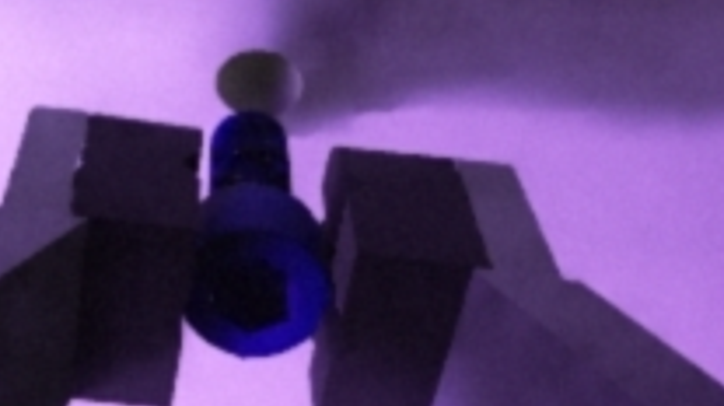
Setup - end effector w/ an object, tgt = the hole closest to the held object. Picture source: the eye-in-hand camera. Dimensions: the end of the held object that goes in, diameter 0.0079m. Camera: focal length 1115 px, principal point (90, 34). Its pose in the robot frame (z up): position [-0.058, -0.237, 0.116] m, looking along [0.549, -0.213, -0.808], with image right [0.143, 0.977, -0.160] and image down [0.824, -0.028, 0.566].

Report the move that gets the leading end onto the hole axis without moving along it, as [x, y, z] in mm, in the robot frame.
[-3.2, 1.0, 0.0]
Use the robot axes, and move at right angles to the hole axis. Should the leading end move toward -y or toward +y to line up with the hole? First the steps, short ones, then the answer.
Move to the right ≈ 0.6 mm, along [0.11, 0.99, 0.00]
Move away from the viewer ≈ -3.3 mm, along [0.99, -0.11, 0.00]
y: 0.6 × 0.99 + -3.3 × -0.11 = 1.0 mm
=> +y
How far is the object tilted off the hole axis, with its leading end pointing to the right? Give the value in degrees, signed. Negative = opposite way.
-2
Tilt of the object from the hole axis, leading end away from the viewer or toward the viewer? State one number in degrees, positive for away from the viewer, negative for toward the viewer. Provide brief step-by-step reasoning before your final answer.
Leading end at (249, 143)
20 mm back along its center line: (251, 243)
If it were straight, that would be at (238, 286)
The difference has a component of 38.7 px toward the viewer
At about 7.96 px/mm, that's 38.7 / 7.96 = 4.9 mm
Its tail end leans asin(4.9 / 20) = 14° that way, so its leading end points away from the viewer
=> 14
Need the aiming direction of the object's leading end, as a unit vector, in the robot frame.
[0.24, -0.07, -0.97]
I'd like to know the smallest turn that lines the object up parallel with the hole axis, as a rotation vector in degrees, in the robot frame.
[4, 14, 0]
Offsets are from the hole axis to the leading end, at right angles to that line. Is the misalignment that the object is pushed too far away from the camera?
Yes
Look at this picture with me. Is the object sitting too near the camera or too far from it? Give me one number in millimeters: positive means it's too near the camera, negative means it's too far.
-3.3 mm
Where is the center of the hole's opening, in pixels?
(258, 85)
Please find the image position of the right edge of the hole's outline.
(301, 88)
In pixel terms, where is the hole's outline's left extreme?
(216, 82)
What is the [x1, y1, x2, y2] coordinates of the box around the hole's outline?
[216, 51, 300, 118]
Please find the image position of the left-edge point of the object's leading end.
(210, 140)
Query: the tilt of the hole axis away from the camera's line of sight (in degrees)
37
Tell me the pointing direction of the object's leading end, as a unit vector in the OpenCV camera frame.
[0.12, -0.35, 0.93]
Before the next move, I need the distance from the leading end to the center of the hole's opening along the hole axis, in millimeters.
5.7
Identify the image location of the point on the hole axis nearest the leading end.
(256, 118)
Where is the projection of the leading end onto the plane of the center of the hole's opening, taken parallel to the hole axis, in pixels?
(251, 109)
